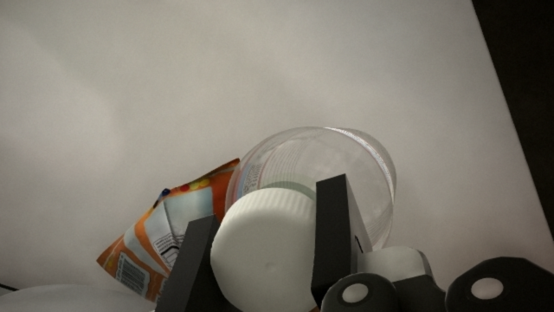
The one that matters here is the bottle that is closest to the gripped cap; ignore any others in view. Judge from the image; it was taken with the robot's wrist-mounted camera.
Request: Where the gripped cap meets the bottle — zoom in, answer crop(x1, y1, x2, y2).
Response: crop(160, 72, 400, 312)
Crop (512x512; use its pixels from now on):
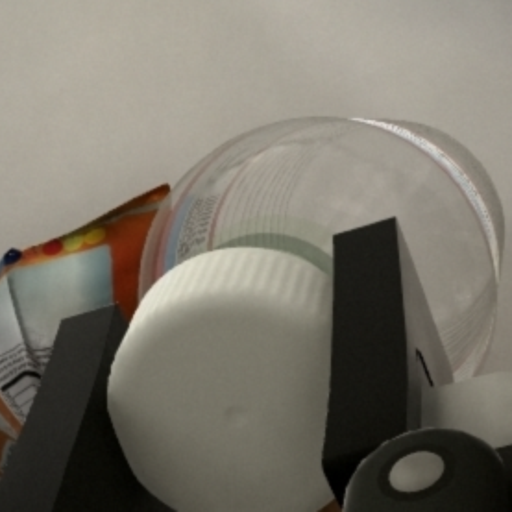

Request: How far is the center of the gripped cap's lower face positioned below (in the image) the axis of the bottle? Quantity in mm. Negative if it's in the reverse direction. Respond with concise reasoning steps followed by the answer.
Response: Leading end at (250, 366), bottle at (266, 332)
Gap along the axis ≈ 38.4 mm
Pushed straight on, it lands at (311, 313)
Its miss has a component of 20.4 px toward the top of the picture
Scale that way ≈ 6.99 px/mm
Offset = 20.4 / 6.99 = 2.9 mm
So: -2.9

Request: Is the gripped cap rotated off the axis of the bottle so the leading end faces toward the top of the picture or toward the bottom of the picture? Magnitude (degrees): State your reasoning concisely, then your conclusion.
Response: Leading end at (250, 366)
10 mm back along its center line: (237, 410)
If it were straight, that would be at (227, 385)
The difference has a component of 25.5 px toward the bottom of the picture
At about 9.92 px/mm, that's 25.5 / 9.92 = 2.6 mm
Its tail end leans asin(2.6 / 10) = 15° that way, so its leading end points toward the top of the picture
So: 15° up

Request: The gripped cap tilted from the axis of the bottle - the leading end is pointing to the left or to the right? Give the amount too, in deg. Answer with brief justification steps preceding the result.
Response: Leading end at (250, 366)
10 mm back along its center line: (237, 410)
If it were straight, that would be at (227, 385)
The difference has a component of 9.1 px to the right
At about 9.71 px/mm, that's 9.1 / 9.71 = 0.9 mm
Its tail end leans asin(0.9 / 10) = 5° that way, so its leading end points to the left
So: 5° left
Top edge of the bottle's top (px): (266, 232)
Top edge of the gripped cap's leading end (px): (246, 247)
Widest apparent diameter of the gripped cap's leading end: 254 px
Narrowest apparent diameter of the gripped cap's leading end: 227 px
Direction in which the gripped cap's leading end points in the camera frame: [0.13, -0.29, 0.95]
